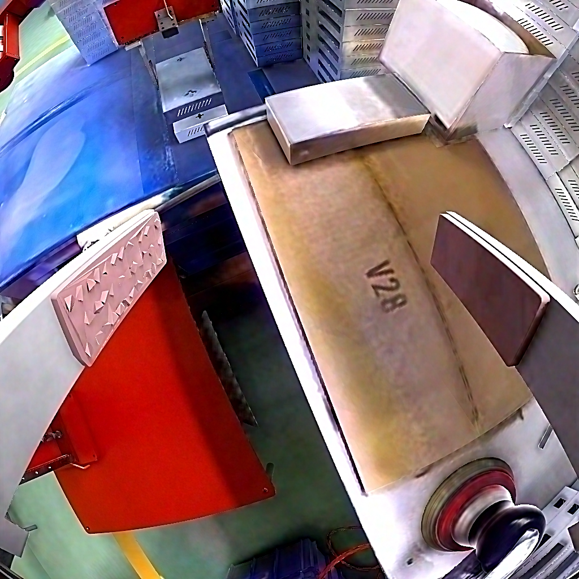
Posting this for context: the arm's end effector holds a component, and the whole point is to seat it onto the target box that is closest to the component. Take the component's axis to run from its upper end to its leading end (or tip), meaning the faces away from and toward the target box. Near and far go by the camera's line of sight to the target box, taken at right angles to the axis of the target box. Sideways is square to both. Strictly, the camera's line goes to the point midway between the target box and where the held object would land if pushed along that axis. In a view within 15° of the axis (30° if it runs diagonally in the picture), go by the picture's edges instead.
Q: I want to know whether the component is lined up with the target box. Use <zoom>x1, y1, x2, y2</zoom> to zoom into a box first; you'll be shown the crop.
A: <zoom>130, 30, 280, 180</zoom>
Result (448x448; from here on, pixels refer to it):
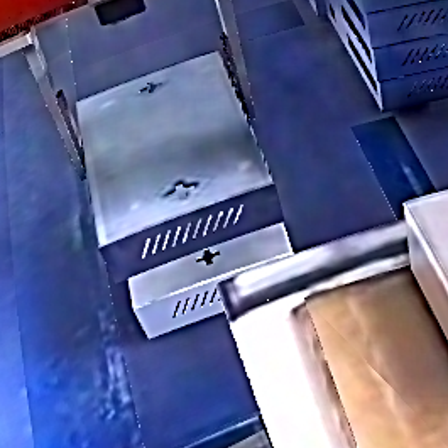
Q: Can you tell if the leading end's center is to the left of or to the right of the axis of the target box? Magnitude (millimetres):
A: left, 3.2 mm
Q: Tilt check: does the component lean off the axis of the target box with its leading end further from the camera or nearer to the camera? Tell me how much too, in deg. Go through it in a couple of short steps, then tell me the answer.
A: If it were straight, the component would be seen about 54° from end-on
It's seen about 56° from end-on
Its upper end leans 56 - 54 = 2° further from the camera, so its leading end points nearer to the camera
So: nearer, 2 deg
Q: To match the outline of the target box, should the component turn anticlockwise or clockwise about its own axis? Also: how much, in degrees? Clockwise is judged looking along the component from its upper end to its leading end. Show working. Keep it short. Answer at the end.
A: Across its leading end, its midline runs from (100, 200) to (253, 144)
Matched to the target box, that would run from (99, 199) to (253, 145)
So it's rolled about 2° anticlockwise
So: clockwise, 2 deg
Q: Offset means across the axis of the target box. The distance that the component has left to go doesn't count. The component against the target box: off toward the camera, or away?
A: toward the camera
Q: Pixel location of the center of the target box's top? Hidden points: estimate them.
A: (190, 194)
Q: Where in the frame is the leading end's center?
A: (175, 170)
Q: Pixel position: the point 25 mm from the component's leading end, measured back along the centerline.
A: (164, 138)
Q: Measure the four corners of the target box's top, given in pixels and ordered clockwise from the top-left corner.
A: (106, 150), (242, 102), (294, 252), (132, 309)
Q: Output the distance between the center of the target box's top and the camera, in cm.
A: 57.4 cm
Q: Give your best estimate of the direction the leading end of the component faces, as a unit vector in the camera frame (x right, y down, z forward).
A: [0.02, 0.23, 0.97]
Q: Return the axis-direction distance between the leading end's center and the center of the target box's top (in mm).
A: 26.4 mm
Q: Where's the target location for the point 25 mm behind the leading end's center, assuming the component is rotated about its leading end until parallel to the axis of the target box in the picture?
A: (163, 139)
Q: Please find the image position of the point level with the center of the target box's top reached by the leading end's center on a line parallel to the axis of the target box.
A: (187, 202)
